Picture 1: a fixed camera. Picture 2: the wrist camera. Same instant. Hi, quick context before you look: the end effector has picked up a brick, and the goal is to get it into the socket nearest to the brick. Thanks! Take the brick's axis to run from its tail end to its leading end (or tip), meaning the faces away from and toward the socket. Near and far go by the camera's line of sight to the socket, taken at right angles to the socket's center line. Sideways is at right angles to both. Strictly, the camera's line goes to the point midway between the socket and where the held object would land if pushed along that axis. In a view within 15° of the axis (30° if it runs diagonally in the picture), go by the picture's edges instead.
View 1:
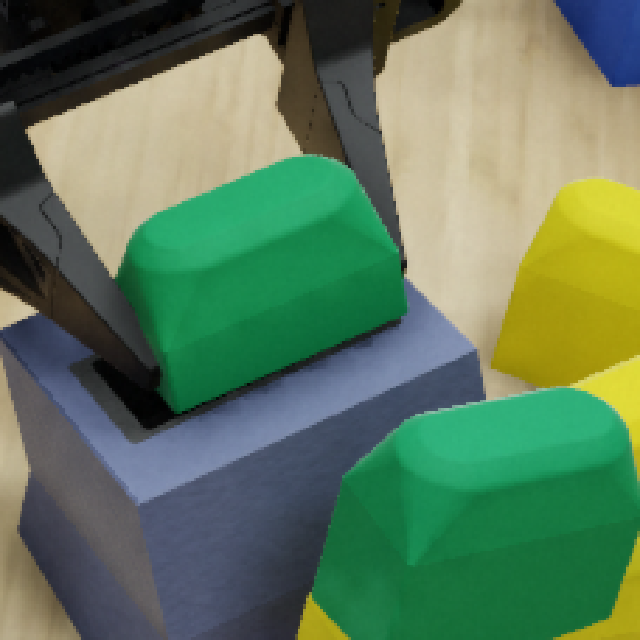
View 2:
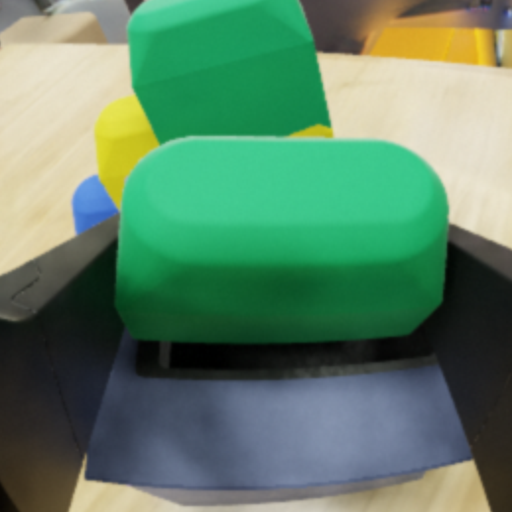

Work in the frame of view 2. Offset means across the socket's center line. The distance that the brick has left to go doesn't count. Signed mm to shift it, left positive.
-7.9 mm

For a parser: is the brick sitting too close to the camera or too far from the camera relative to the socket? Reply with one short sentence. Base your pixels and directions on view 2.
It is too far from the camera.

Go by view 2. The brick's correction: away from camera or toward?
Toward the camera.

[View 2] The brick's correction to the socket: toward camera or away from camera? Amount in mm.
Toward camera, 2.2 mm.
